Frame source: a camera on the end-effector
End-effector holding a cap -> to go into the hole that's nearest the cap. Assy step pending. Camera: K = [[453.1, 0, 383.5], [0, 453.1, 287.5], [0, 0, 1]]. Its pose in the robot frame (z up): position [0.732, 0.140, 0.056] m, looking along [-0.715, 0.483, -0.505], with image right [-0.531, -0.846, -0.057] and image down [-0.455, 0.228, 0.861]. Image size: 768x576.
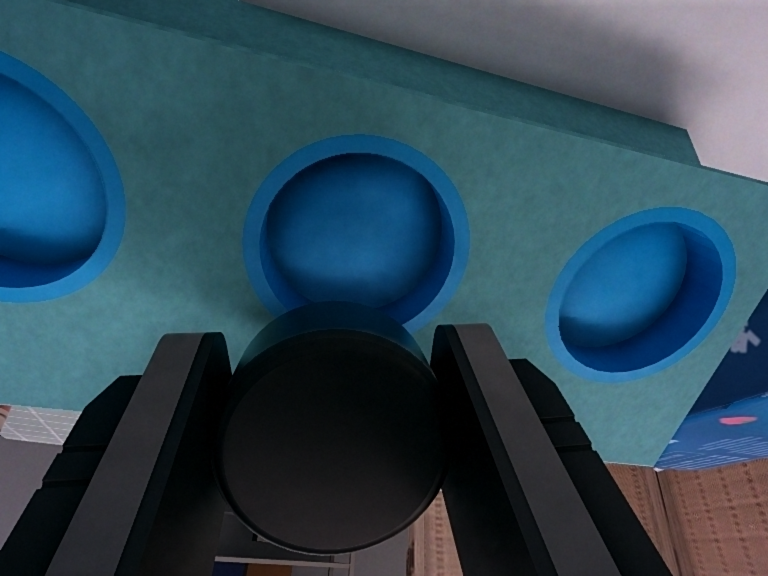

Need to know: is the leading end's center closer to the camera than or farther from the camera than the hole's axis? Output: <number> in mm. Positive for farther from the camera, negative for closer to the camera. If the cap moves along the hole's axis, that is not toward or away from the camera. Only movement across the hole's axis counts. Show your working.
Leading end at (334, 396), hole at (359, 252)
Gap along the axis ≈ 16.5 mm
Pushed straight in, it lands at (333, 339)
Its miss has a component of 83.9 px farther from the camera
Scale that way ≈ 4.93 px/mm
Offset = 83.9 / 4.93 = 17.0 mm
So: 17.0

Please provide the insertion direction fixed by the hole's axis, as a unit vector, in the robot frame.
[-0.38, 0.43, -0.82]

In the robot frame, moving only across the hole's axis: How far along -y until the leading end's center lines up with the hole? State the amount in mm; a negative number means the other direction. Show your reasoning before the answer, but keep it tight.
Move right ≈ 6.0 mm, along [-0.55, -0.82, -0.17]
Move farther from the camera ≈ -17.0 mm, along [-0.74, 0.39, 0.55]
y: 6.0 × -0.82 + -17.0 × 0.39 = -11.6 mm
So: 11.6

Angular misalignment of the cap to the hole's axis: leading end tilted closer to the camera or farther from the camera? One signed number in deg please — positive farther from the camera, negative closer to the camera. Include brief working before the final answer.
If it were straight, the cap would be seen about 39° from end-on
It's seen about 25° from end-on
Its rear end leans 39 - 25 = 14° closer to the camera, so its leading end points farther from the camera
So: 14

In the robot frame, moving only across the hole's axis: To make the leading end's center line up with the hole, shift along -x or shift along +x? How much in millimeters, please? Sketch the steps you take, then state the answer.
Move right ≈ 6.0 mm, along [-0.55, -0.82, -0.17]
Move farther from the camera ≈ -17.0 mm, along [-0.74, 0.39, 0.55]
x: 6.0 × -0.55 + -17.0 × -0.74 = 9.3 mm
So: +x, 9.3 mm

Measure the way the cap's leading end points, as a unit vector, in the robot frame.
[-0.55, 0.52, -0.65]

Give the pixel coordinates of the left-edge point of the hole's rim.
(260, 260)

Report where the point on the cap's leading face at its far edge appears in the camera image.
(342, 483)

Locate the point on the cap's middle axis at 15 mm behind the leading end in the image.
(335, 447)

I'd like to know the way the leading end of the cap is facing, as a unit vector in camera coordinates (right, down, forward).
[-0.11, -0.19, 0.97]

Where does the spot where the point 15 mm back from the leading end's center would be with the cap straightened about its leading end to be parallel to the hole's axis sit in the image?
(336, 472)
